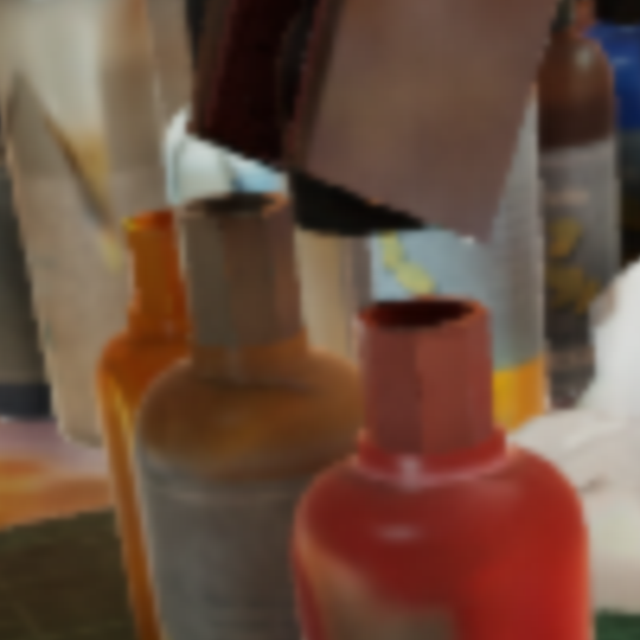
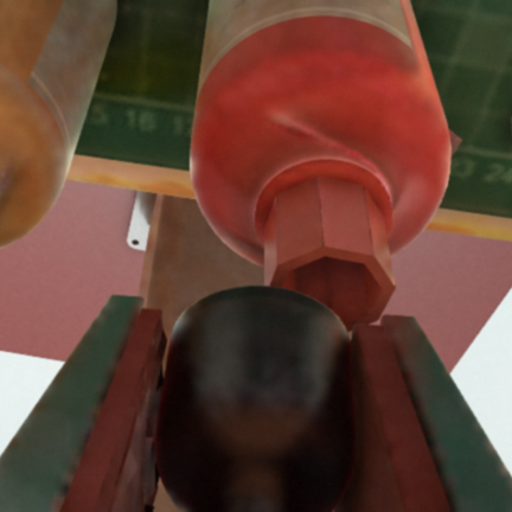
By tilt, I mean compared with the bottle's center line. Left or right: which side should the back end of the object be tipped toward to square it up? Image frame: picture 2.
Right
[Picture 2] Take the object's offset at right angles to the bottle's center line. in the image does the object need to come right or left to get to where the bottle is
right
